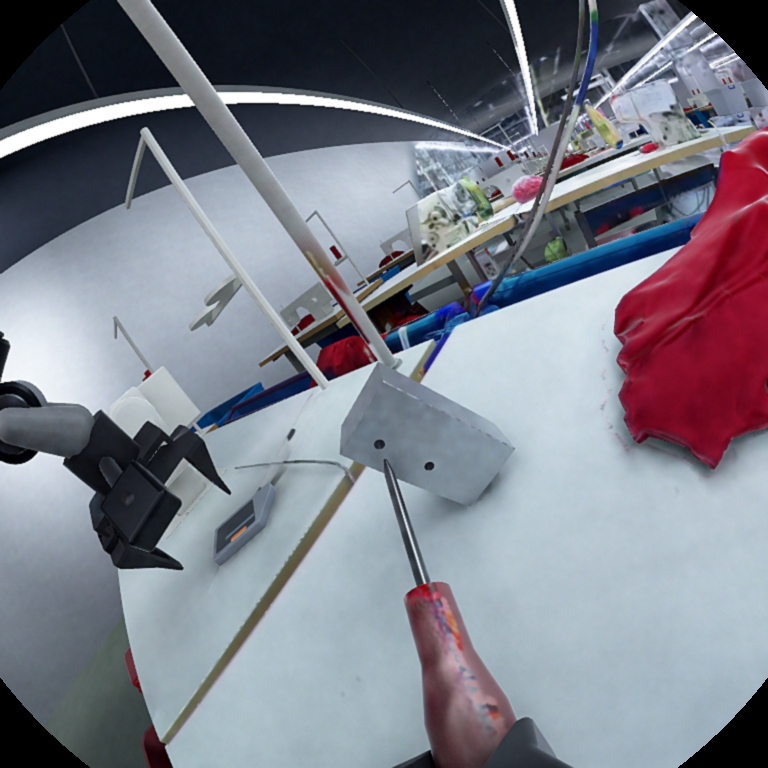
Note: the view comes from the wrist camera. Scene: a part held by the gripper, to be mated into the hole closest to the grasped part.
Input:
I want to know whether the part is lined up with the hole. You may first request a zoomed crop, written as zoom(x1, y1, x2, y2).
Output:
zoom(340, 420, 440, 520)
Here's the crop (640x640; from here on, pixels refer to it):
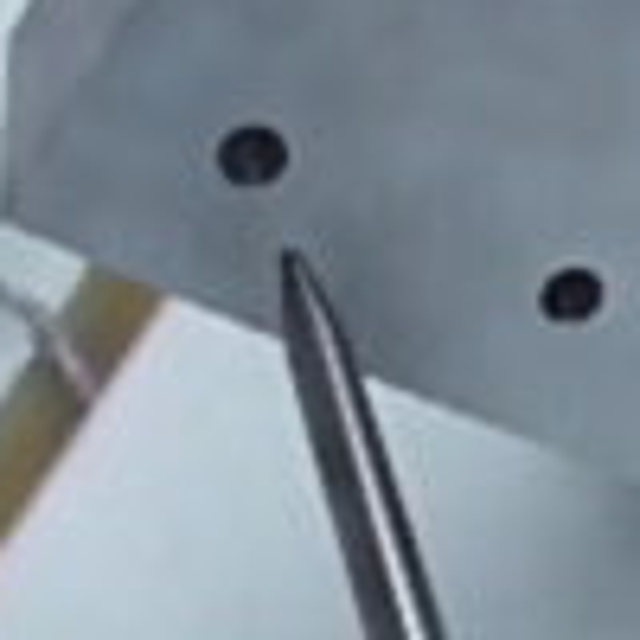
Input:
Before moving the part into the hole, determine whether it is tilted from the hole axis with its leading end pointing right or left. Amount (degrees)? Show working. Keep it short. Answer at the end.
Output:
Leading end at [290, 257]
30 mm back along its center line: [369, 521]
If it were straight, that would be at [332, 506]
The difference has a component of 34.5 px right
At about 15.67 px/mm, that's 34.5 / 15.67 = 2.2 mm
Its rear end leans asin(2.2 / 30) = 4° that way, so its leading end points left
Final answer: Left, 4 deg
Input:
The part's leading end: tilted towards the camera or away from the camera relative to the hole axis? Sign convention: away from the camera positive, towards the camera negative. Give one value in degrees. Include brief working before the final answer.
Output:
If it were straight, the part would be seen about 33° from end-on
It's seen about 37° from end-on
Its rear end leans 37 - 33 = 4° away from the camera, so its leading end points towards the camera
Final answer: -4
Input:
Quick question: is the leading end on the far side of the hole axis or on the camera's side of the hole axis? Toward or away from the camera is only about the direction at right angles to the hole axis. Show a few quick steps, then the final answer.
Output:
Leading end at [290, 257], hole at [252, 156]
Gap along the axis ≈ 2.2 mm
Pushed straight in, it lands at [287, 242]
Its miss has a component of 90.3 px away from the camera
Scale that way ≈ 11.23 px/mm
Offset = 90.3 / 11.23 = 8.0 mm
Final answer: Far side
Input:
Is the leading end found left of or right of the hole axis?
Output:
Right
